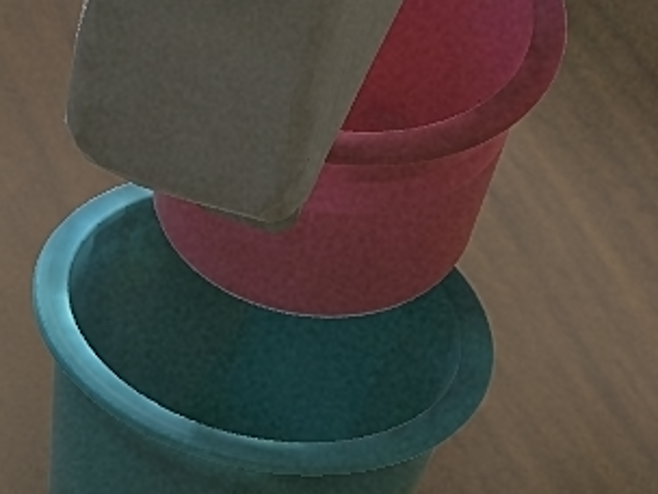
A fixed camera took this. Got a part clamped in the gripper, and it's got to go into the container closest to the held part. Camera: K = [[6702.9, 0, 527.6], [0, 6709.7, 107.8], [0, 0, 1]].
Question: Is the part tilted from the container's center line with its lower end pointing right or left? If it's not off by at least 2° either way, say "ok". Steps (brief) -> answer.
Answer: Lower end at (312, 205)
10 mm back along its center line: (319, 161)
If it were straight, that would be at (323, 156)
The difference has a component of 3.3 px left
At about 6.2 px/mm, that's 3.3 / 6.2 = 0.5 mm
Its tail end leans asin(0.5 / 10) = 3° that way, so its lower end points right
Answer: Right
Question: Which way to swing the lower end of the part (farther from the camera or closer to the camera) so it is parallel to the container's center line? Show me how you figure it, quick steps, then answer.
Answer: If it were straight, the part would be seen about 53° from end-on
It's seen about 46° from end-on
Its tail end leans 53 - 46 = 7° closer to the camera, so its lower end points farther from the camera
Answer: Closer
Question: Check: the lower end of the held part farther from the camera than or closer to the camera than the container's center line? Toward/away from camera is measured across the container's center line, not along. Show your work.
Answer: Lower end at (312, 205), container at (266, 310)
Gap along the axis ≈ 6.9 mm
Pushed straight in, it lands at (304, 238)
Its miss has a component of 78.1 px farther from the camera
Scale that way ≈ 3.76 px/mm
Offset = 78.1 / 3.76 = 20.8 mm
Answer: Farther
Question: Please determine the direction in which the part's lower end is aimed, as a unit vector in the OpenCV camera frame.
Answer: [-0.13, 0.72, 0.68]
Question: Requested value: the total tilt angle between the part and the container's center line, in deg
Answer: 8
